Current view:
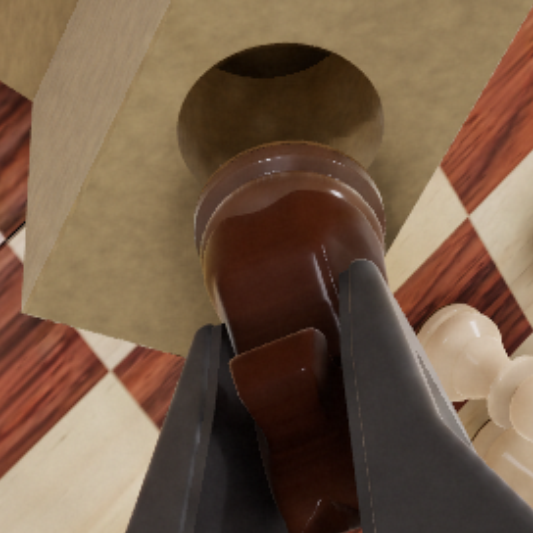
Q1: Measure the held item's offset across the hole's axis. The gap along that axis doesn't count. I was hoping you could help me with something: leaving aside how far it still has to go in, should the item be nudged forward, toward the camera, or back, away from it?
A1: forward
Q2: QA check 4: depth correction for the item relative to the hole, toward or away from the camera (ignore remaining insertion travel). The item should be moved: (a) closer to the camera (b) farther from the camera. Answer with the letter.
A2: a
